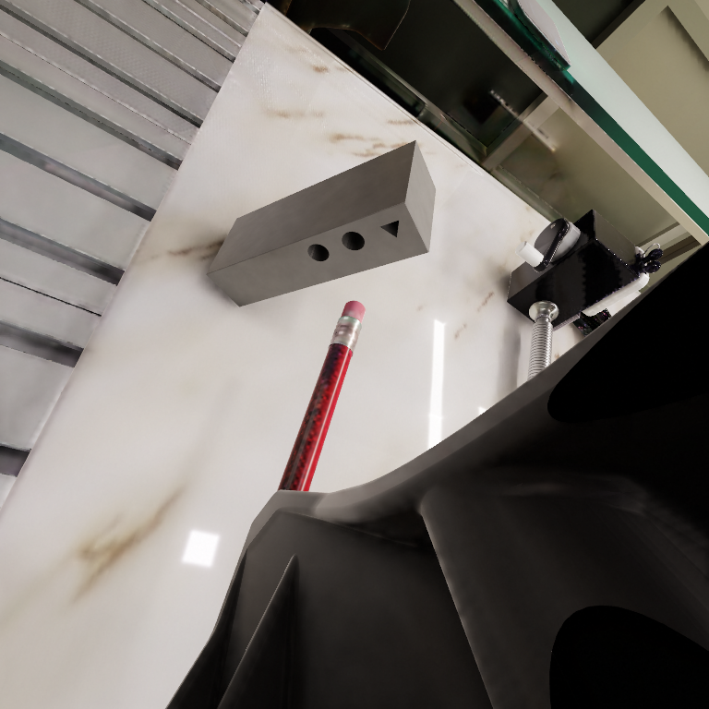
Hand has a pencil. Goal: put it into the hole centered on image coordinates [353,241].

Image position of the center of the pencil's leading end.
(355, 306)

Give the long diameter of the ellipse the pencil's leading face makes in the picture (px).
21

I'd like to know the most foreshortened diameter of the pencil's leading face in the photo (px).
14

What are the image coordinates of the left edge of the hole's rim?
(341, 238)

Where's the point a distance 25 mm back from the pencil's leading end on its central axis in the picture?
(335, 366)

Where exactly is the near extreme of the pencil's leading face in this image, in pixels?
(357, 299)

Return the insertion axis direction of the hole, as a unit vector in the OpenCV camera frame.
[0.18, -0.81, 0.56]

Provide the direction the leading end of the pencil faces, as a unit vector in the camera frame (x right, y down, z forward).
[0.25, -0.79, 0.57]

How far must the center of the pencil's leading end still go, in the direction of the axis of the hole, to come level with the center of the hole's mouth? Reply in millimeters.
30.7 mm

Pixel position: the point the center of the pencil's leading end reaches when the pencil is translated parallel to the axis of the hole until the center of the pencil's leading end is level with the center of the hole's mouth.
(369, 246)

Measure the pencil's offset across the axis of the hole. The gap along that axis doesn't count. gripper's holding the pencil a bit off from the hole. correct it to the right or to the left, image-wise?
to the left

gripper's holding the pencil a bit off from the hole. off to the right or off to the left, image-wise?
to the right

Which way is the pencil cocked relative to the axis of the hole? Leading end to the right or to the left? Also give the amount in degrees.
4 degrees right

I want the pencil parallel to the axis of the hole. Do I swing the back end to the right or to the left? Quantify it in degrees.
4 degrees right
